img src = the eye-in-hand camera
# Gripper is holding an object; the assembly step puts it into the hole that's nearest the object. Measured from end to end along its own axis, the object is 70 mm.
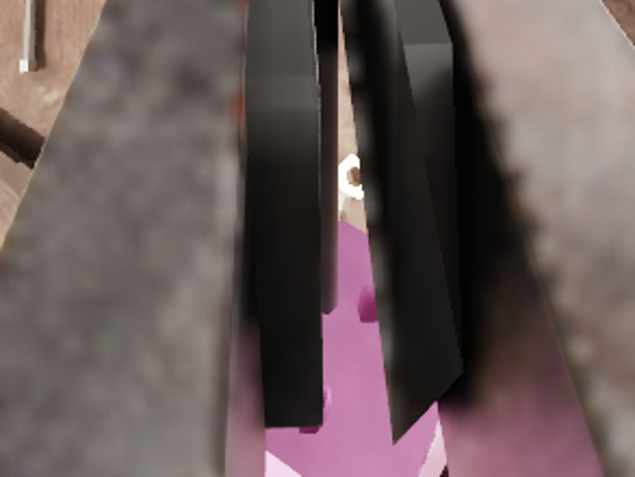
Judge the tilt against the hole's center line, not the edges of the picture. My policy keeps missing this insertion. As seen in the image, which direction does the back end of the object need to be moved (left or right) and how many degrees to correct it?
Right, 10 degrees
